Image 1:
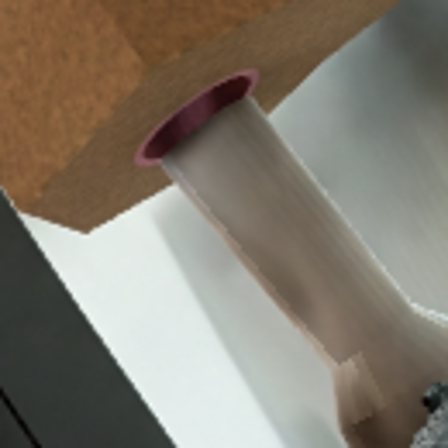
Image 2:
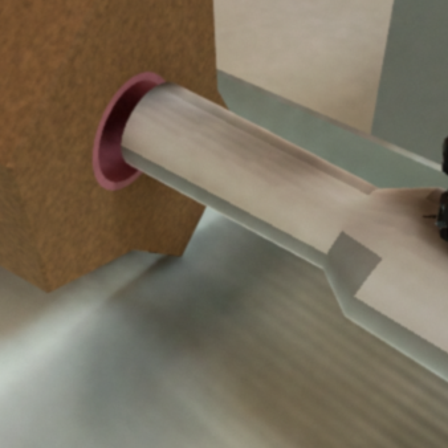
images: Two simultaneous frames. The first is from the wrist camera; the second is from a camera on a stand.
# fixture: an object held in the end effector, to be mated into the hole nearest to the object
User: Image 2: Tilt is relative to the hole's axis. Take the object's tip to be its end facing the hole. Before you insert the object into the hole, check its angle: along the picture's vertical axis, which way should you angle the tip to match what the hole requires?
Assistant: Down
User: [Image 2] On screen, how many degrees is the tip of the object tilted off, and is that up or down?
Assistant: 5.3°, up
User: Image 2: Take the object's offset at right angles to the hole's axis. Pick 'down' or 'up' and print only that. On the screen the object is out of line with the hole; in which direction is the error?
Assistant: up
